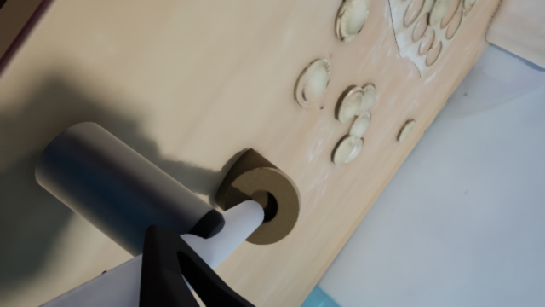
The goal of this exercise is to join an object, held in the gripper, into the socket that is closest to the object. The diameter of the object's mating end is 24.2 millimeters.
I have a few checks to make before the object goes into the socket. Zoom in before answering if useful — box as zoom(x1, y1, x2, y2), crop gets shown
zoom(210, 140, 310, 240)
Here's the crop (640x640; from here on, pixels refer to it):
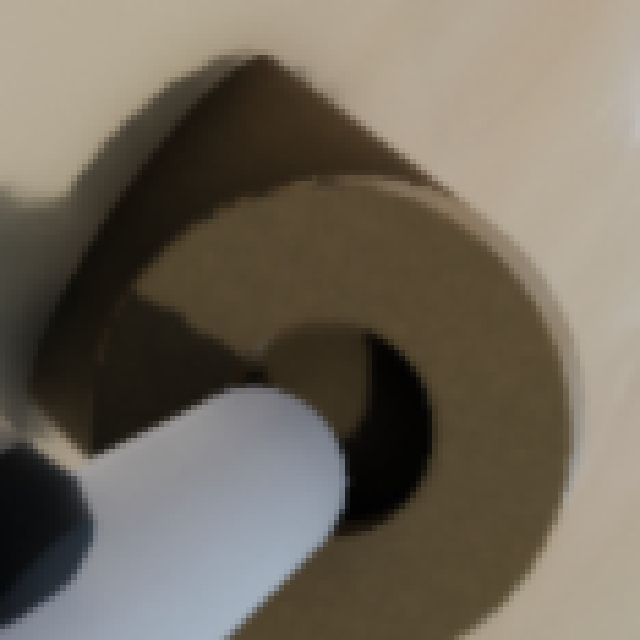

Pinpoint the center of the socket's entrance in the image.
(326, 429)

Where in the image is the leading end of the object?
(255, 478)

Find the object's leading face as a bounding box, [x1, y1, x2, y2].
[166, 387, 345, 570]

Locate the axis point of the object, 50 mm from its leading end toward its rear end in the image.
(159, 547)

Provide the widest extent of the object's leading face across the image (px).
185 px

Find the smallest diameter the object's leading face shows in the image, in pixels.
178 px

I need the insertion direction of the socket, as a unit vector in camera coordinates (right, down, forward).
[0.15, -0.01, 0.99]

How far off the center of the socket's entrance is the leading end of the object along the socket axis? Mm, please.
Hard to tell from nearly end-on: roughly 0 to 12 mm. A look from the side would settle it.

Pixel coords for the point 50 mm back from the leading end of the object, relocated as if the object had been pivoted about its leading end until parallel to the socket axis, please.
(159, 556)

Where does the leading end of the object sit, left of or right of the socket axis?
Left

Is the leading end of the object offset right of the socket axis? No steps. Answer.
No

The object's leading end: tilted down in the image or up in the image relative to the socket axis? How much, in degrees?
Down, 1 deg

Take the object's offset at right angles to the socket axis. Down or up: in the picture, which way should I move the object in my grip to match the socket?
up

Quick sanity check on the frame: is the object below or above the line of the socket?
Below

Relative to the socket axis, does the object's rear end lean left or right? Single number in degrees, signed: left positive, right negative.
0
